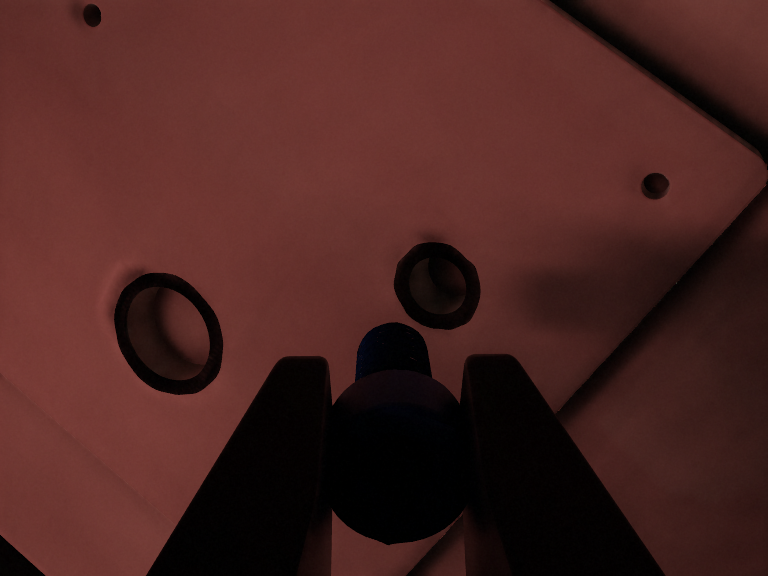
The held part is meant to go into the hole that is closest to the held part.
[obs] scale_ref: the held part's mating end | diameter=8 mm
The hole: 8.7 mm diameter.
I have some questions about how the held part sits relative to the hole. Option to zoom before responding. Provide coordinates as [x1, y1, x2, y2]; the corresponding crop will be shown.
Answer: [160, 126, 610, 576]
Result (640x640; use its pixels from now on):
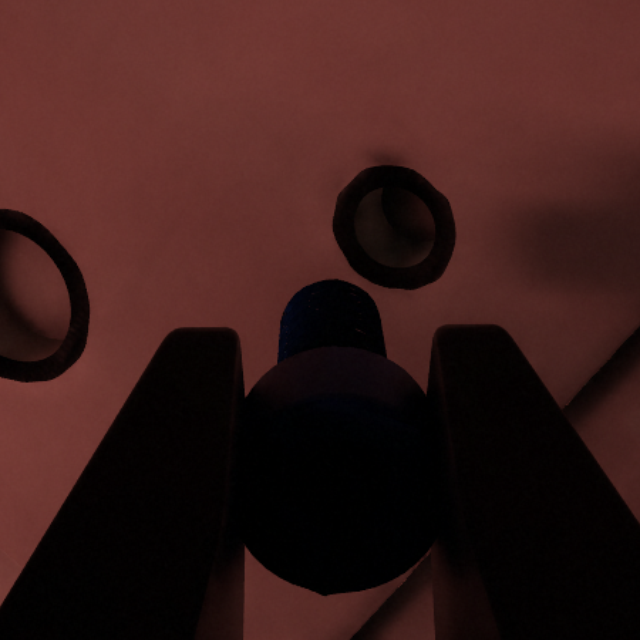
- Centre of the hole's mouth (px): [393, 228]
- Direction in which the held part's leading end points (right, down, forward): [-0.01, -0.27, 0.96]
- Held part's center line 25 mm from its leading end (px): [337, 475]
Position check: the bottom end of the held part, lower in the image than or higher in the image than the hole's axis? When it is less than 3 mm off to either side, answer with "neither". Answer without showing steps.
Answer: neither
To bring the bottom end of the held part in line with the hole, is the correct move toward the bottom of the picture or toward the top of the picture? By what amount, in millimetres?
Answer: Up, 0.4 mm
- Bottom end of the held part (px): [330, 324]
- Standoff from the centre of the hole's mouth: 25.4 mm
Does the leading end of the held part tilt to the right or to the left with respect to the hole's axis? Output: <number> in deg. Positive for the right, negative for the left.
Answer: -21
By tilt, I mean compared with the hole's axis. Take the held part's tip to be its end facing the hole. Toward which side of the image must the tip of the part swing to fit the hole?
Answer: Right
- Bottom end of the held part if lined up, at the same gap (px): [302, 316]
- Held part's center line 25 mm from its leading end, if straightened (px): [189, 472]
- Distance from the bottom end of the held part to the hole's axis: 2.5 mm
